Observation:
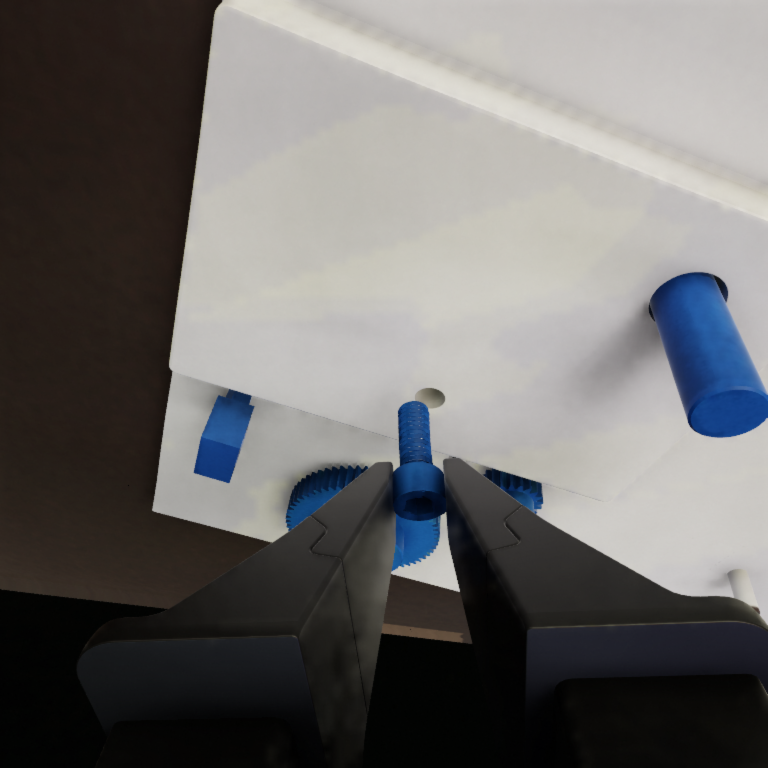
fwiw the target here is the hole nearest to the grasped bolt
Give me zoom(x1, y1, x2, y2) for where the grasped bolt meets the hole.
zoom(280, 250, 620, 590)
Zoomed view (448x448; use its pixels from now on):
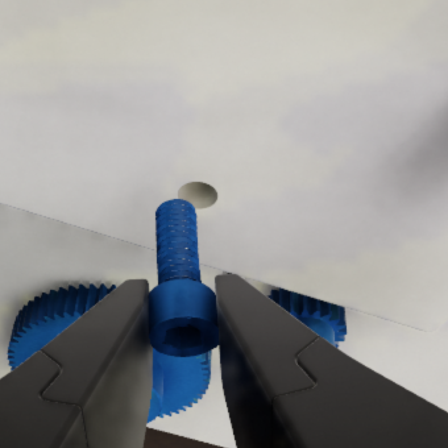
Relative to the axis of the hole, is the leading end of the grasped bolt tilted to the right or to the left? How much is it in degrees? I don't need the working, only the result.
Left, 7 degrees
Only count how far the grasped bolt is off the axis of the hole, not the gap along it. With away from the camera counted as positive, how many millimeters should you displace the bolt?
18 mm
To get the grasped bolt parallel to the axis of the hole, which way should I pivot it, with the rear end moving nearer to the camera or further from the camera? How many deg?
0 degrees
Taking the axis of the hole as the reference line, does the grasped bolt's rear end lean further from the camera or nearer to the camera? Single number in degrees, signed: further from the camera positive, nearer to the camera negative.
0
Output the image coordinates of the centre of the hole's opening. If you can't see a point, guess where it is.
x=197, y=196
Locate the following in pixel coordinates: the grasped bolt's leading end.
x=175, y=212
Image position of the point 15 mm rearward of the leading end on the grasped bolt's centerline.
x=180, y=276
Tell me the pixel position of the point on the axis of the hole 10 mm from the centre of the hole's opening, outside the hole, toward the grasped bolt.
x=195, y=229
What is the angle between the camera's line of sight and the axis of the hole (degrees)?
47 degrees
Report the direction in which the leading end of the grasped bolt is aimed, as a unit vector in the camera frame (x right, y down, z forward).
[-0.02, -0.72, 0.69]
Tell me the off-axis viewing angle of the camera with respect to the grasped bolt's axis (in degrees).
49 degrees
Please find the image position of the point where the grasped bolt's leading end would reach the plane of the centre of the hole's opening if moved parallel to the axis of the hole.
x=183, y=135
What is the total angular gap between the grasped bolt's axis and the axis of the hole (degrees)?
7 degrees
